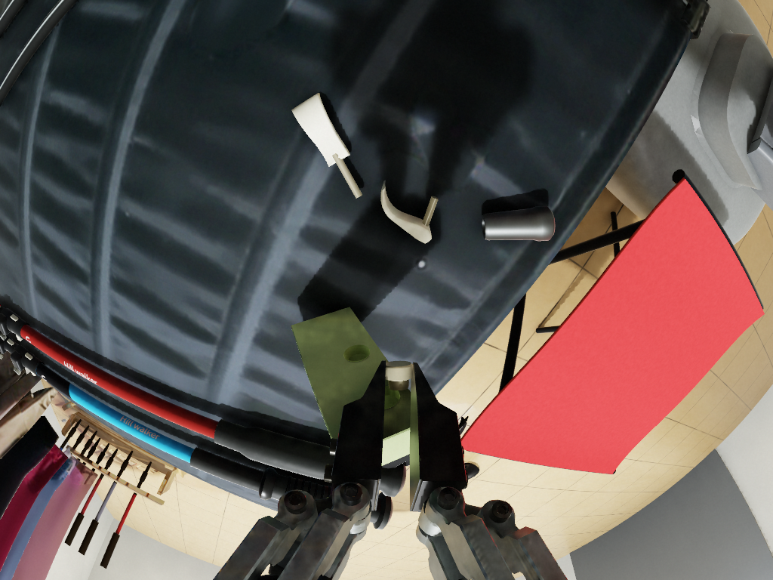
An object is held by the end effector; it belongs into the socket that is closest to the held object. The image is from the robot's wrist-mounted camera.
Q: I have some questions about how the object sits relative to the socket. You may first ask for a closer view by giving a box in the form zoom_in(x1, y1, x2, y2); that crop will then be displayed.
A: zoom_in(340, 330, 450, 440)
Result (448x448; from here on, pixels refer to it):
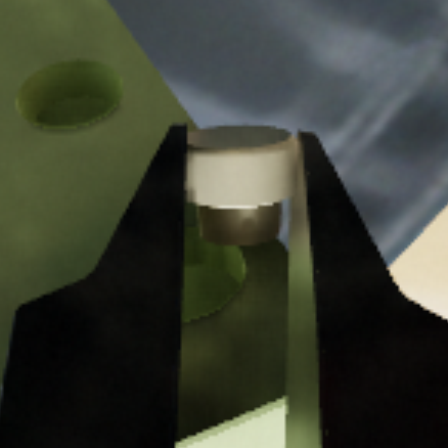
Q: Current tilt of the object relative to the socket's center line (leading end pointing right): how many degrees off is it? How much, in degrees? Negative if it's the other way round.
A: -6
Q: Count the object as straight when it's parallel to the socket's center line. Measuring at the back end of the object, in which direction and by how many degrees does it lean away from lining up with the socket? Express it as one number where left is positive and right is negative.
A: -6°
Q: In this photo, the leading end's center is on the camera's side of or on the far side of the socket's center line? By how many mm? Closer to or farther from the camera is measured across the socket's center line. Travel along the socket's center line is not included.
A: 1 mm to the camera's side
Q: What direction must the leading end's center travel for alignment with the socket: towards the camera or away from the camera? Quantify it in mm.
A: 1 mm away
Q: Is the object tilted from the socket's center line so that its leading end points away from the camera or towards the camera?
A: towards
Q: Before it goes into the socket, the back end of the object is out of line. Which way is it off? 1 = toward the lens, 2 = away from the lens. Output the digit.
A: 2
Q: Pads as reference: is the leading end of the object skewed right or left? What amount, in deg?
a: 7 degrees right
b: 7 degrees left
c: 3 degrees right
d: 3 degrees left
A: a
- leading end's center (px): (240, 233)
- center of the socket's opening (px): (180, 272)
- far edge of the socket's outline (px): (174, 227)
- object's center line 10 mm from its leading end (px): (236, 136)
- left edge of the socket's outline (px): (114, 282)
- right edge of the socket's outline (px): (246, 262)
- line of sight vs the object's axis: 73 degrees
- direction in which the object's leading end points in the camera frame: [0.04, 1.00, 0.00]
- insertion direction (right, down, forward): [0.11, 0.87, 0.47]
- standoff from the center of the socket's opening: 6 mm
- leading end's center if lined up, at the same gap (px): (173, 235)
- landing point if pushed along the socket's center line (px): (245, 271)
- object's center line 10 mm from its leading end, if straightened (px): (230, 160)
